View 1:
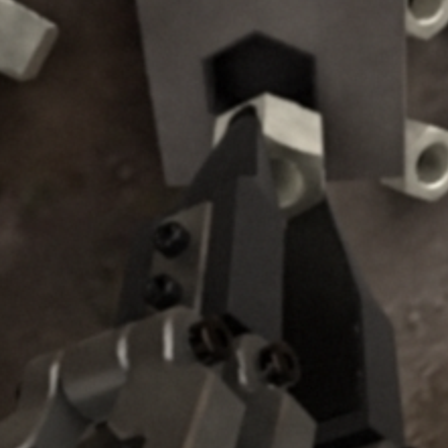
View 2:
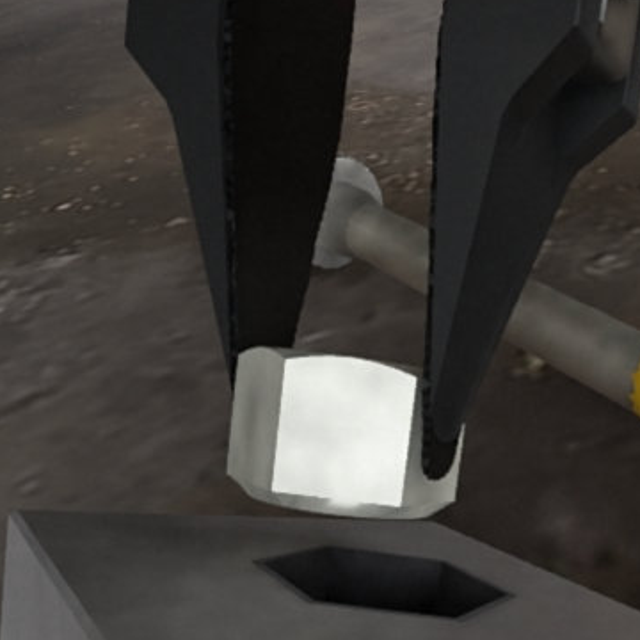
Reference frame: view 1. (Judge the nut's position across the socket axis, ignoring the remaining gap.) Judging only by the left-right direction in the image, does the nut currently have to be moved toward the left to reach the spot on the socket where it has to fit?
Yes
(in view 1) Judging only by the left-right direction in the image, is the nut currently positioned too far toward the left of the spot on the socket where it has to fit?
No
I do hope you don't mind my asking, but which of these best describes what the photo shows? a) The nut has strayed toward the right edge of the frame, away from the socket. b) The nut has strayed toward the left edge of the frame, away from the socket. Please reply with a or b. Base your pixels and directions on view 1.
a
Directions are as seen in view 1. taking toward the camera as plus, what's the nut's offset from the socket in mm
-8 mm
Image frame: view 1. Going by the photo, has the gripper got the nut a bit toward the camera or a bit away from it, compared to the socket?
A bit away from the camera, 8 mm.
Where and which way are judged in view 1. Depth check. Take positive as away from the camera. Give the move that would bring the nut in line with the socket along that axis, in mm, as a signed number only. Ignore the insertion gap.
-8
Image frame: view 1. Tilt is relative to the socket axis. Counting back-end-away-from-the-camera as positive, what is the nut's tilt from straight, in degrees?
3 degrees
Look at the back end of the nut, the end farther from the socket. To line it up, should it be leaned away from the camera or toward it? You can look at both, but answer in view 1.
Toward it
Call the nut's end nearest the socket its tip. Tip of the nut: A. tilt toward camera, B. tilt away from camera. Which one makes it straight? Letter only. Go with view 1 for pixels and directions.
B
